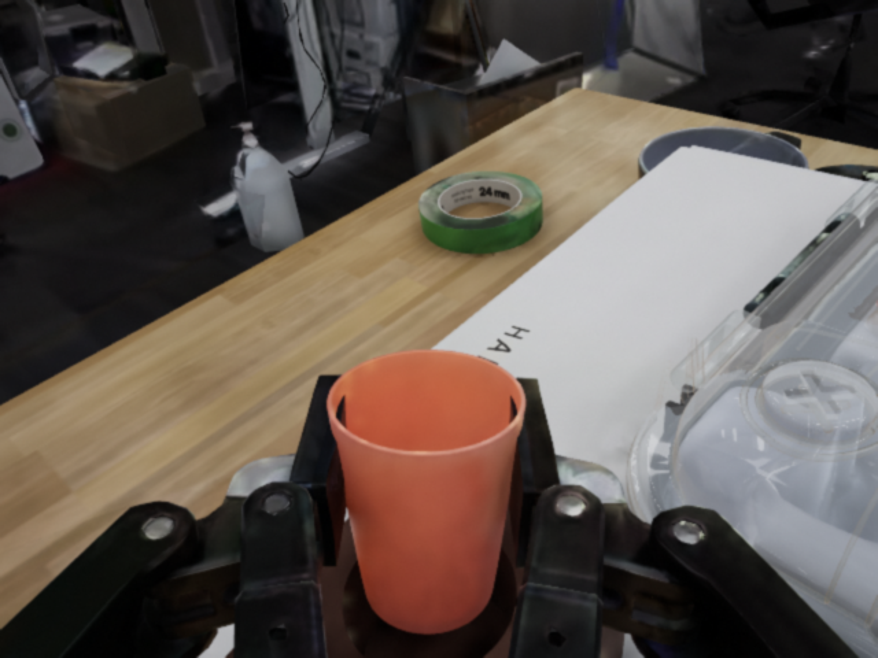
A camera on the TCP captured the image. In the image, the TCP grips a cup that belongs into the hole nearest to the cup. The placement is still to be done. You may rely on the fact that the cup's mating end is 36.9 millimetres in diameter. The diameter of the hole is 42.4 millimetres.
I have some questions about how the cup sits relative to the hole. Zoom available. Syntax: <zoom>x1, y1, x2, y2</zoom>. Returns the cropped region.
<zoom>270, 248, 680, 658</zoom>
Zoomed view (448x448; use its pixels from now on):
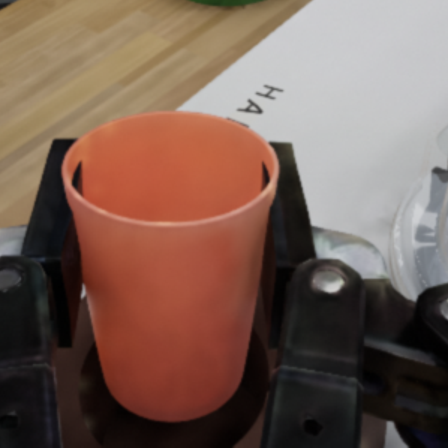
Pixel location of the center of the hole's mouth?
[173, 375]
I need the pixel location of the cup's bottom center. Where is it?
[174, 368]
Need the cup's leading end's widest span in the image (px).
139
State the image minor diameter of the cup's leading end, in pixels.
106
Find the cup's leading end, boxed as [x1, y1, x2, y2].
[104, 319, 243, 426]
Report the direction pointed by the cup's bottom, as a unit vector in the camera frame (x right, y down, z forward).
[0.01, 0.90, 0.43]
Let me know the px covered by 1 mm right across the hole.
4.6
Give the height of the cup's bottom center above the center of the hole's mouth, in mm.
3.5
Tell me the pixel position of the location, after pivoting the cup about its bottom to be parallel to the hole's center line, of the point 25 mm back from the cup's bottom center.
[160, 296]
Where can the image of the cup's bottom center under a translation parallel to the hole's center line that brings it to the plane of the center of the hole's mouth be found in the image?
[175, 378]
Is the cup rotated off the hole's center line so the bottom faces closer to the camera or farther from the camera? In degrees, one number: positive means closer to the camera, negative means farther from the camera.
+11.0
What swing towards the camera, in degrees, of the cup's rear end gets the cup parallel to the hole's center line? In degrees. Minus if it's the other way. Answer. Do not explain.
+11.0
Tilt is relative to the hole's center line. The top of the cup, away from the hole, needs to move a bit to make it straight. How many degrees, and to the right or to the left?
7.0° to the left
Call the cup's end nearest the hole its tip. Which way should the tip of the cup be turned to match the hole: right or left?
Right
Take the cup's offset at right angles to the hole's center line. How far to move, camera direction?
0.8 mm away from the camera.
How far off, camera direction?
0.8 mm too close to the camera.
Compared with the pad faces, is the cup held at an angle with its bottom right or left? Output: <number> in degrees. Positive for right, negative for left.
+0.6
